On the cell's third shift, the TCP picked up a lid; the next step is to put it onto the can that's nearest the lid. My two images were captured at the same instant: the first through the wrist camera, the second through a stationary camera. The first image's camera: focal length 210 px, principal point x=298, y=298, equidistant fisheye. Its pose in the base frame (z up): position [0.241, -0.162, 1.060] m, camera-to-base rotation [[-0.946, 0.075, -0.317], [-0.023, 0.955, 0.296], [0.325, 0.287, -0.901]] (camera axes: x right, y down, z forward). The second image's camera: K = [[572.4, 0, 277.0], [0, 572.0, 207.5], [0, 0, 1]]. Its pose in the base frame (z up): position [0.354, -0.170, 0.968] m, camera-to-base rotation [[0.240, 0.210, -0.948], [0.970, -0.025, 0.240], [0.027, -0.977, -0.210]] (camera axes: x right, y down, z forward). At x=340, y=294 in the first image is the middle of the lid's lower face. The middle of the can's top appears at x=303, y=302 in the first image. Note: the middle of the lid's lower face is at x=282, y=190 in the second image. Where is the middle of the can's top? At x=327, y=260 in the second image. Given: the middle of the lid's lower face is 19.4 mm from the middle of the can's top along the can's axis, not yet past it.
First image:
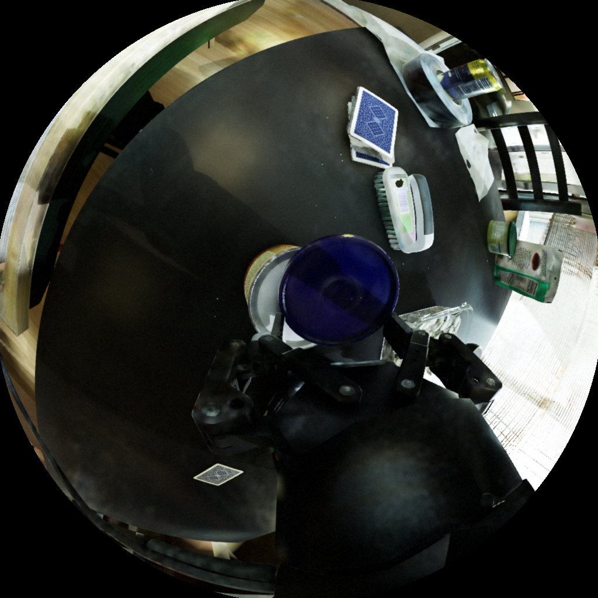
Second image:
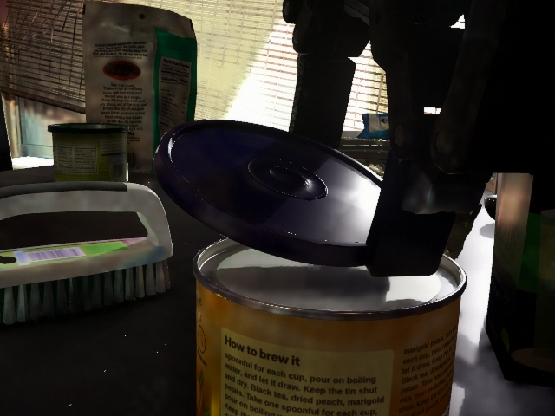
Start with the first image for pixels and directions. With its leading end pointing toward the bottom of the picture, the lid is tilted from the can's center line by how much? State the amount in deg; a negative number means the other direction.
-11
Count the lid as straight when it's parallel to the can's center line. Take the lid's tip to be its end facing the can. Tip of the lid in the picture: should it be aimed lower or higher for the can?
lower
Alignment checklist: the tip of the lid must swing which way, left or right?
left
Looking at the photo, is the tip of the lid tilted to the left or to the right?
To the right.
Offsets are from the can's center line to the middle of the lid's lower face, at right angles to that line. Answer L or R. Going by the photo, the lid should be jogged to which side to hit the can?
L
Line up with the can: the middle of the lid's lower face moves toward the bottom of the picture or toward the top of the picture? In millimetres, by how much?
Down, 9.9 mm
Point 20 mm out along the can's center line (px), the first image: x=313, y=311
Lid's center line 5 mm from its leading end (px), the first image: x=341, y=298
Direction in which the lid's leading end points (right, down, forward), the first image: [-0.01, -0.48, 0.88]
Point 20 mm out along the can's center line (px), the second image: x=330, y=200
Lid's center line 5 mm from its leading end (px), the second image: x=286, y=178
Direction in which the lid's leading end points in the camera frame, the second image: [-0.29, 0.85, 0.43]
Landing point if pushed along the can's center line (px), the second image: x=280, y=244
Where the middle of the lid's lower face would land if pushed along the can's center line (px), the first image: x=328, y=288
